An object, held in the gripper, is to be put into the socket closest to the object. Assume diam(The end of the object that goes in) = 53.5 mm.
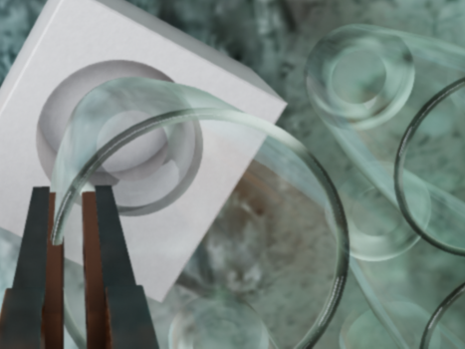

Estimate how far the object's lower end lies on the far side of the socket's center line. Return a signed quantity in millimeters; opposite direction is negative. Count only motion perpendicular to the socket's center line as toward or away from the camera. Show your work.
Leading end at [129, 142], socket at [116, 138]
Gap along the axis ≈ 19.1 mm
Pushed straight in, it lands at [124, 123]
Its miss has a component of 11.9 px to the near side
Scale that way ≈ 2.58 px/mm
Offset = 11.9 / 2.58 = 4.6 mm
=> -4.6

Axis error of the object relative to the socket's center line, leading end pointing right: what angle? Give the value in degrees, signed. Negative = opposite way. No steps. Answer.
-4

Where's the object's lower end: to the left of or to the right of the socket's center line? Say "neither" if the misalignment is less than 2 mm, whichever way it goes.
Right

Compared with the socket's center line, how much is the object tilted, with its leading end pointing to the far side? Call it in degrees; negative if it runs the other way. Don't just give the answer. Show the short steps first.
Leading end at [129, 142]
50 mm back along its center line: [155, 182]
If it were straight, that would be at [149, 206]
The difference has a component of 19.8 px to the near side
At about 3.35 px/mm, that's 19.8 / 3.35 = 5.9 mm
Its back end leans asin(5.9 / 50) = 7° that way, so its leading end points to the far side
=> 7
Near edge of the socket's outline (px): [95, 62]
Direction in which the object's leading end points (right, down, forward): [-0.08, -0.11, 0.99]
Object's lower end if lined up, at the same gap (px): [121, 157]
